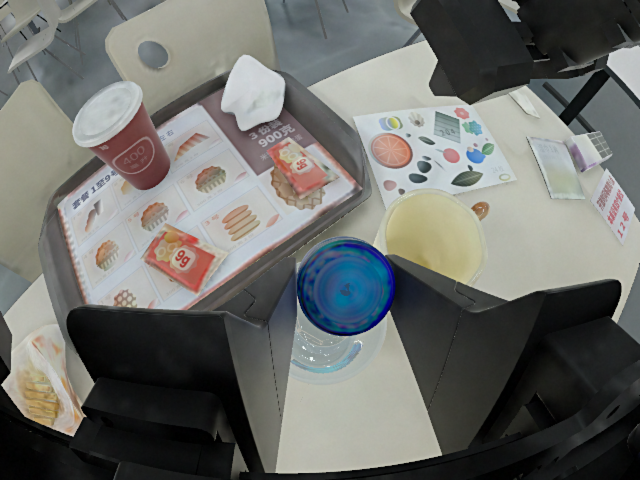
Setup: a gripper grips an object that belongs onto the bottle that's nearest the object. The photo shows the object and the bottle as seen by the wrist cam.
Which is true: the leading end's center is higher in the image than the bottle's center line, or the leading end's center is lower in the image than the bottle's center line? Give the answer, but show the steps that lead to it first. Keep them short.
Leading end at [341, 281], bottle at [325, 308]
Gap along the axis ≈ 9.4 mm
Pushed straight on, it lands at [339, 286]
Its miss has a component of 22.7 px up in the image
Scale that way ≈ 2.55 px/mm
Offset = 22.7 / 2.55 = 8.9 mm
Answer: higher
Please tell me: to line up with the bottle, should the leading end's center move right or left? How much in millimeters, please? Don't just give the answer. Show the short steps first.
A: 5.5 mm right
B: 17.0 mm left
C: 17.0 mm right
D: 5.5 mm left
Leading end at [341, 281], bottle at [325, 308]
Gap along the axis ≈ 9.4 mm
Pushed straight on, it lands at [339, 286]
Its miss has a component of 14.3 px right
Scale that way ≈ 2.59 px/mm
Offset = 14.3 / 2.59 = 5.5 mm
Answer: D
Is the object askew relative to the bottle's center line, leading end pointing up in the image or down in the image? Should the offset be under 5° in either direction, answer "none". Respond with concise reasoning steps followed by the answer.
Leading end at [341, 281]
10 mm back along its center line: [345, 287]
If it were straight, that would be at [344, 274]
The difference has a component of 11.9 px down in the image
At about 2.98 px/mm, that's 11.9 / 2.98 = 4.0 mm
Its tail end leans asin(4.0 / 10) = 24° that way, so its leading end points up in the image
Answer: up
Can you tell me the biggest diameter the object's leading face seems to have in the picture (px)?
89
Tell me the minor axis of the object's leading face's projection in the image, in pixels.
86
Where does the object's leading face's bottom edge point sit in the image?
[339, 323]
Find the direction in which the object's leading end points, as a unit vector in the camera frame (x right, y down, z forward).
[-0.06, -0.06, 1.00]
